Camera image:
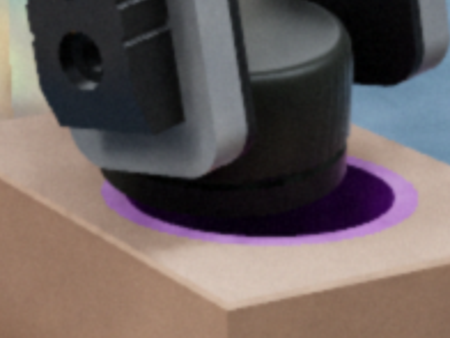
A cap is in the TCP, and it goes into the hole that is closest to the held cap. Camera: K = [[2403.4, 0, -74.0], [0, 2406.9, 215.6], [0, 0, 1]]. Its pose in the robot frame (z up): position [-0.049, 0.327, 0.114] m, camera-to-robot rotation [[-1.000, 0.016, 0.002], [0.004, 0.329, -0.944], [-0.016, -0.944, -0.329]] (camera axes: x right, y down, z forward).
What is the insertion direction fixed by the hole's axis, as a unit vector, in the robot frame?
[0.00, 0.00, -1.00]
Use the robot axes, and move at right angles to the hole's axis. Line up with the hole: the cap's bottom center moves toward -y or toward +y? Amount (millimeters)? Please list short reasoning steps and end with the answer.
Move to the right ≈ 4.4 mm, along [-0.99, 0.13, 0.00]
Move away from the viewer ≈ -3.6 mm, along [-0.13, -0.99, 0.00]
y: 4.4 × 0.13 + -3.6 × -0.99 = 4.1 mm
Answer: +y, 4.1 mm
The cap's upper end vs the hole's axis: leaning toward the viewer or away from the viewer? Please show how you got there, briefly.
If it were straight, the cap would be seen about 72° from end-on
It's seen about 64° from end-on
Its upper end leans 72 - 64 = 8° toward the viewer, so its bottom points away from the viewer
Answer: toward
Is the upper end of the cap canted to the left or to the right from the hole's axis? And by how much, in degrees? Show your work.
Bottom at x=221, y=164
10 mm back along its center line: x=223, y=86
If it were straight, that would be at x=223, y=82
The difference has a component of 0.2 px to the left
At about 8.66 px/mm, that's 0.2 / 8.66 = 0.0 mm
Its upper end leans asin(0.0 / 10) = 0° that way
Answer: 0°
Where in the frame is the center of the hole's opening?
x=258, y=192
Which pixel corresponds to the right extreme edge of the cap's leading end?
x=346, y=167
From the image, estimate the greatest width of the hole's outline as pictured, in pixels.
270 px
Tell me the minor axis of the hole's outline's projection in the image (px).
86 px
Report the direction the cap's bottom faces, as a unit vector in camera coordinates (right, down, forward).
[0.04, 0.89, 0.45]
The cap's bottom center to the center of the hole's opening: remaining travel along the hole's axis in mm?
2.1 mm
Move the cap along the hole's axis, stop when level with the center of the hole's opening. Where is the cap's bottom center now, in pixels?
x=221, y=181
